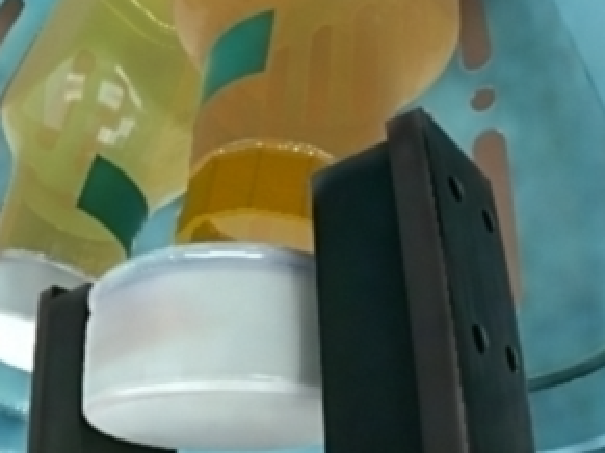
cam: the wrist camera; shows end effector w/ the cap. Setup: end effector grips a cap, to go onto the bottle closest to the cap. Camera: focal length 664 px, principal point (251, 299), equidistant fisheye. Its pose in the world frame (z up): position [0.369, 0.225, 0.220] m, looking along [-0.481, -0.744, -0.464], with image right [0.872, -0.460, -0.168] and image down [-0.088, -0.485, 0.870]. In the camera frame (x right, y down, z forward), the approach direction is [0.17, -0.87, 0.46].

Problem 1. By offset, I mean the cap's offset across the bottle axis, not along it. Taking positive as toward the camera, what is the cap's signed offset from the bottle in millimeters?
+15 mm
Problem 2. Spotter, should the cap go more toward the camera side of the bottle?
No
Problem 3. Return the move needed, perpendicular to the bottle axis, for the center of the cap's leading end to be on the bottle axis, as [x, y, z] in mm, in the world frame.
[-4.4, -14.7, 0.0]
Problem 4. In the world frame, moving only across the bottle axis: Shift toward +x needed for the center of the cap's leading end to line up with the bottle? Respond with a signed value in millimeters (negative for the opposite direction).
-4
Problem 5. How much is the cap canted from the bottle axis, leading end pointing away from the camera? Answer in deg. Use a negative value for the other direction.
-4
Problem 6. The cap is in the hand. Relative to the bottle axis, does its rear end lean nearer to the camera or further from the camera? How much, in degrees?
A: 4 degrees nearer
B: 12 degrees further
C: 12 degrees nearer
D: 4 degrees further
D
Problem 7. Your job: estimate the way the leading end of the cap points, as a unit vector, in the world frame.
[-0.12, 0.15, -0.98]
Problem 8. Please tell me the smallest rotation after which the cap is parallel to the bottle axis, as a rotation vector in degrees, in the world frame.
[-9, -7, 0]
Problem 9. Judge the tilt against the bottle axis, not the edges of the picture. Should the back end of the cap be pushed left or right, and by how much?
Left, 10°
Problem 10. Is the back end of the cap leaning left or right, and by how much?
Right, 10°
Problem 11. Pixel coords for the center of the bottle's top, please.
(267, 266)
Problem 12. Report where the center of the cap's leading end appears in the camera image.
(230, 307)
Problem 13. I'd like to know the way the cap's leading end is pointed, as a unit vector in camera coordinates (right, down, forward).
[-0.01, -0.92, 0.40]
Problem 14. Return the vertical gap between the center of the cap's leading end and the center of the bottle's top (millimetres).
16
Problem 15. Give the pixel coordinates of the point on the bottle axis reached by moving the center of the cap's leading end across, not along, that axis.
(251, 353)
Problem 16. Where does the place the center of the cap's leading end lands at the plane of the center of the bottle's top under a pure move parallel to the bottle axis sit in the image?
(250, 212)
